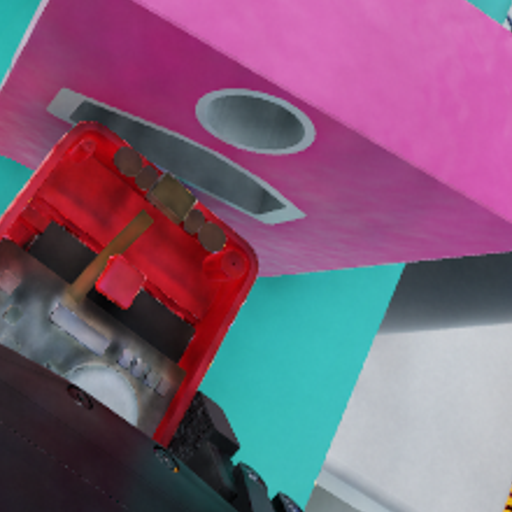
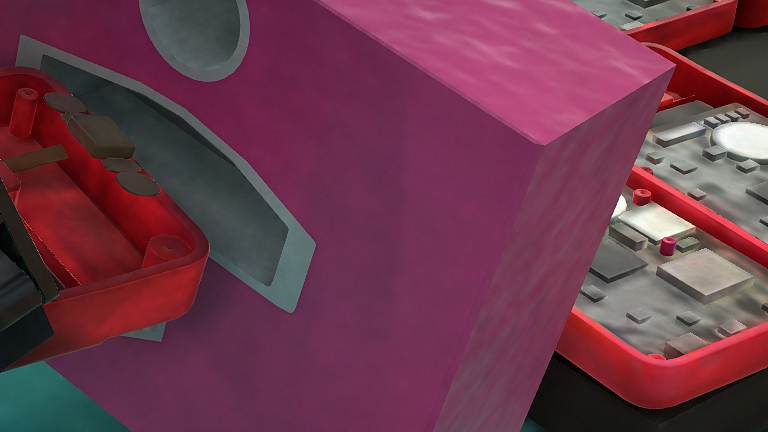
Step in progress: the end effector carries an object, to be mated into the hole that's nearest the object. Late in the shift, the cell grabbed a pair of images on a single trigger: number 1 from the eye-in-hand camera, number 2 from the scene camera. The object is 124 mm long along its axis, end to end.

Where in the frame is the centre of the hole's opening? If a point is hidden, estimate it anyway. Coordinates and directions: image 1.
(183, 160)
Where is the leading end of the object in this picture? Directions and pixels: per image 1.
(172, 189)
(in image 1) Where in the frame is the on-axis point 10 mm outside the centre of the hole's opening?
(171, 193)
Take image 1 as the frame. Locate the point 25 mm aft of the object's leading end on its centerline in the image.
(124, 265)
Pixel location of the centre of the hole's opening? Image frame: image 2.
(157, 155)
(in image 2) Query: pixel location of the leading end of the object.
(124, 172)
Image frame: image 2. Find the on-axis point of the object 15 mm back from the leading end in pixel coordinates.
(55, 187)
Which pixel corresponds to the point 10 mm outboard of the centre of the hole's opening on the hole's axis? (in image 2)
(121, 173)
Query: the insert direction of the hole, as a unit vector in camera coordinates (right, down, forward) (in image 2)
[0.59, -0.35, 0.73]
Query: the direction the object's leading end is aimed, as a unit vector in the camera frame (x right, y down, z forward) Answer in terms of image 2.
[0.73, -0.19, 0.65]
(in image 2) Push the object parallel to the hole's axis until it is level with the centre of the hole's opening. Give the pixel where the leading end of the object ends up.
(156, 156)
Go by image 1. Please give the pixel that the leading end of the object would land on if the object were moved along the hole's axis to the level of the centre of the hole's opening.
(182, 160)
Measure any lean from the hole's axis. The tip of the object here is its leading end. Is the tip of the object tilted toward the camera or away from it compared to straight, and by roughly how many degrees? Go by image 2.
Toward the camera, 7°
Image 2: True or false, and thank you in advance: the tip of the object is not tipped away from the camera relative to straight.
True
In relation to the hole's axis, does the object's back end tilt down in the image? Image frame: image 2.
no
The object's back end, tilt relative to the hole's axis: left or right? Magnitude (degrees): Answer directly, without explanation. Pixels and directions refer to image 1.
11° left
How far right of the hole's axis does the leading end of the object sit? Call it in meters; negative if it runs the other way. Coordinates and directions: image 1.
-0.0002
